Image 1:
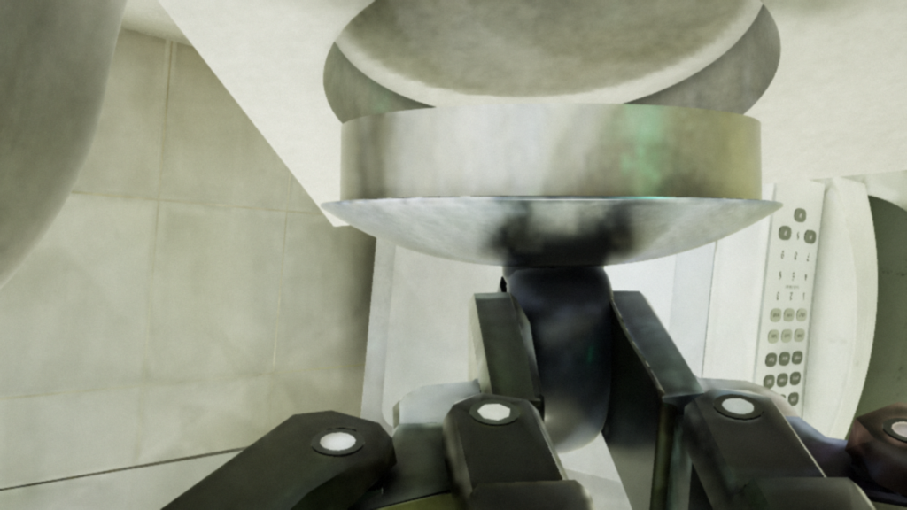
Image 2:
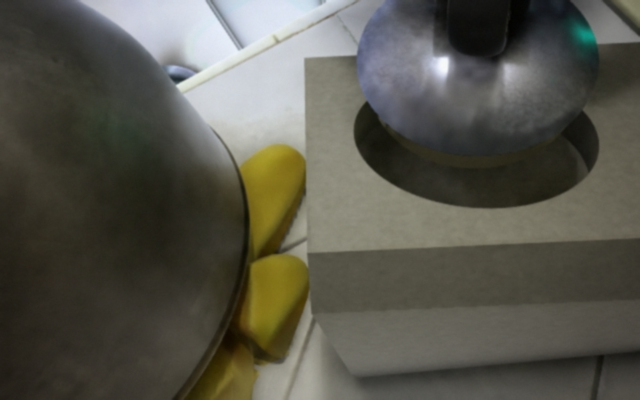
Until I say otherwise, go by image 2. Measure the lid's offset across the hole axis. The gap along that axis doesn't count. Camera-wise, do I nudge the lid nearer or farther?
nearer
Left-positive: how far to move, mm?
-2.3 mm
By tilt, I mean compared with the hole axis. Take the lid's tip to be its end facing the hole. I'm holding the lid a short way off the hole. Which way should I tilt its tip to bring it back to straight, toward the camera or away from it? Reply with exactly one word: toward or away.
toward
